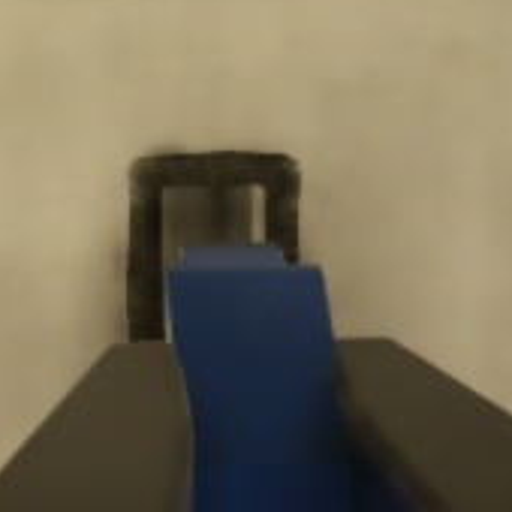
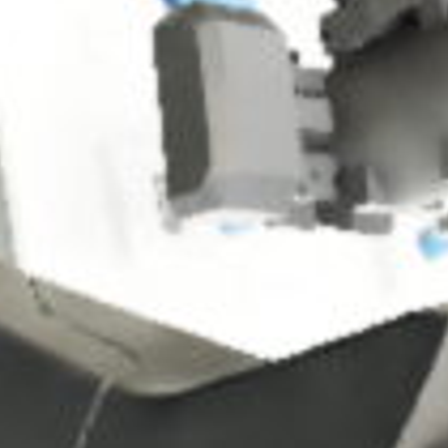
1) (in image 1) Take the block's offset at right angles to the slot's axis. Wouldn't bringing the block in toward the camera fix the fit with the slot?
Yes
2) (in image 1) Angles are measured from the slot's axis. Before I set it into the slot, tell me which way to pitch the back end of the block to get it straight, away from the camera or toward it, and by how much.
Toward the camera by 3°
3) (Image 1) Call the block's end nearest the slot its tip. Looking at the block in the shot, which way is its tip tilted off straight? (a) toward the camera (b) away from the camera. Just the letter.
a
